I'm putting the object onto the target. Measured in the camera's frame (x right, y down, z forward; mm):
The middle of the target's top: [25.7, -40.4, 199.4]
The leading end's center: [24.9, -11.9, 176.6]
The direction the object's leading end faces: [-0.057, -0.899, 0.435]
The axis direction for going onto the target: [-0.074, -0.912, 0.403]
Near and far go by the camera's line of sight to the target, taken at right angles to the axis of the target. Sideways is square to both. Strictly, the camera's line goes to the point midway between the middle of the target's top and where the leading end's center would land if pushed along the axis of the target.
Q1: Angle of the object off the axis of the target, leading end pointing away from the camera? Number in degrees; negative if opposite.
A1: 2
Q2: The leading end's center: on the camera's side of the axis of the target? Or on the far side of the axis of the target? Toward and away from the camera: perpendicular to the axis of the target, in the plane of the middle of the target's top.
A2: camera's side
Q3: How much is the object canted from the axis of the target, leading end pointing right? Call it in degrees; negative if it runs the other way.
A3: 1
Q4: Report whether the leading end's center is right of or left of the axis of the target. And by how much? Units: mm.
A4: 1 mm left
